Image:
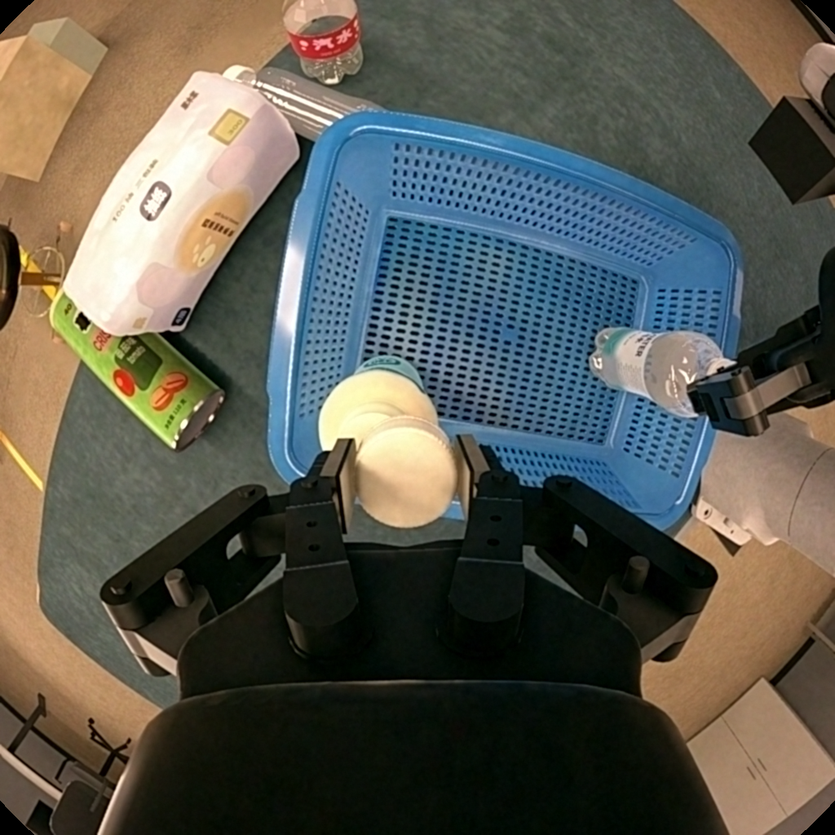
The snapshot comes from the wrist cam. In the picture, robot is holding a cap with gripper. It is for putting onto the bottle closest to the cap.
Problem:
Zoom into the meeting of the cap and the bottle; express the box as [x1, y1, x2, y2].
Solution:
[330, 380, 540, 590]
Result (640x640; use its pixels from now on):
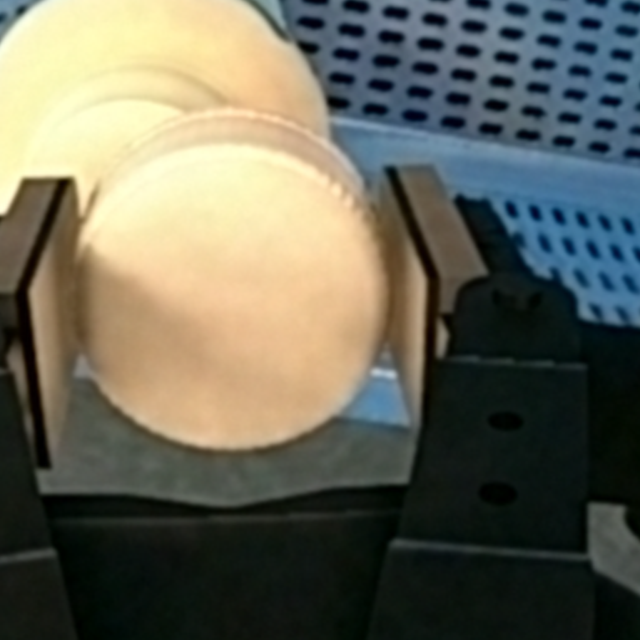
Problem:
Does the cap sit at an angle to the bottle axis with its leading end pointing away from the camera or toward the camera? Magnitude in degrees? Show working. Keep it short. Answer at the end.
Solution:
Leading end at [230, 252]
20 mm back along its center line: [230, 306]
If it were straight, that would be at [232, 312]
The difference has a component of 6.0 px toward the camera
At about 7.79 px/mm, that's 6.0 / 7.79 = 0.8 mm
Its tail end leans asin(0.8 / 20) = 2° that way, so its leading end points away from the camera
=> Away, 2°
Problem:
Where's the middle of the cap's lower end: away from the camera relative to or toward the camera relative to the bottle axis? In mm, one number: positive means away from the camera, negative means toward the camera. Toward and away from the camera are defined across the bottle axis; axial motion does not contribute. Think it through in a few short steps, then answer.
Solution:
Leading end at [230, 252], bottle at [134, 213]
Gap along the axis ≈ 20.5 mm
Pushed straight on, it lands at [229, 204]
Its miss has a component of 17.8 px toward the camera
Scale that way ≈ 6.32 px/mm
Offset = 17.8 / 6.32 = 2.8 mm
=> -2.8
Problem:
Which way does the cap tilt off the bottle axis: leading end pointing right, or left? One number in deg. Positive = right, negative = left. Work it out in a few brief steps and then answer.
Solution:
Leading end at [230, 252]
20 mm back along its center line: [230, 306]
If it were straight, that would be at [232, 312]
The difference has a component of 2.4 px left
At about 8.55 px/mm, that's 2.4 / 8.55 = 0.3 mm
Its tail end leans asin(0.3 / 20) = 1° that way, so its leading end points right
=> 1
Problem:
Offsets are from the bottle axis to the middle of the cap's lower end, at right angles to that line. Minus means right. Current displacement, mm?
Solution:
-13.9 mm
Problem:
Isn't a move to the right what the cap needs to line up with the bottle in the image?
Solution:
No
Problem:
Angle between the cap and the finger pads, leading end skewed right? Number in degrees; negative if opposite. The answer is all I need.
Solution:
0
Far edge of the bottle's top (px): [126, 319]
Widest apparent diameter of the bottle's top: 231 px
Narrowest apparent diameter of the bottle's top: 214 px
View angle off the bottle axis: 19°
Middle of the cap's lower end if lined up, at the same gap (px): [124, 262]
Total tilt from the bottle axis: 2°
